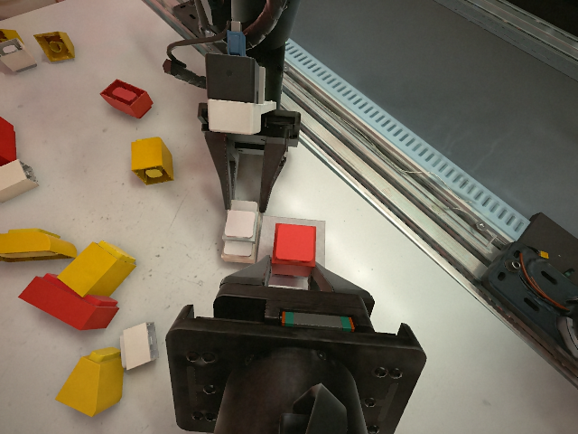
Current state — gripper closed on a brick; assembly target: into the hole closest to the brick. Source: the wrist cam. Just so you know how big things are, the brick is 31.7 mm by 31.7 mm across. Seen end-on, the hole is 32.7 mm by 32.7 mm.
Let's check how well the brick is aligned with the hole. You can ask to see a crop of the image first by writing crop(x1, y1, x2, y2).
crop(230, 220, 330, 320)
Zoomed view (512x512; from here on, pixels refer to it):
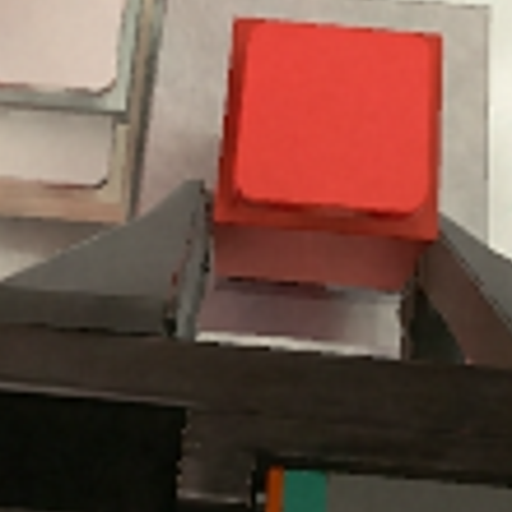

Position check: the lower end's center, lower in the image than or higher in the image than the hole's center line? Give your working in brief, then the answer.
Lower end at [314, 192], hole at [324, 198]
Gap along the axis ≈ 13.4 mm
Pushed straight in, it lands at [309, 208]
Its miss has a component of 10.3 px toward the bottom of the picture
Scale that way ≈ 5.33 px/mm
Offset = 10.3 / 5.33 = 1.9 mm
=> lower

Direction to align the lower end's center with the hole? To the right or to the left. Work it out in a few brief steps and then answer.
Lower end at [314, 192], hole at [324, 198]
Gap along the axis ≈ 13.4 mm
Pushed straight in, it lands at [309, 208]
Its miss has a component of 14.8 px to the left
Scale that way ≈ 5.4 px/mm
Offset = 14.8 / 5.4 = 2.7 mm
=> right

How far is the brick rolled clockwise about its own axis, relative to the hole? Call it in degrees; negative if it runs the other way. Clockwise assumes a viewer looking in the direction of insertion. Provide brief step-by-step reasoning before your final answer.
Across its lower end, its midline runs from [223, 184] to [404, 199]
Matched to the hole, that would run from [223, 184] to [404, 200]
So it's rolled about 0°
=> 0
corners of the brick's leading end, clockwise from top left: [232, 99], [407, 114], [401, 291], [214, 275]
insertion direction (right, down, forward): [-0.05, 0.39, 0.92]
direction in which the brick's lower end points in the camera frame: [-0.06, 0.42, 0.91]
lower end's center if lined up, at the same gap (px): [330, 181]
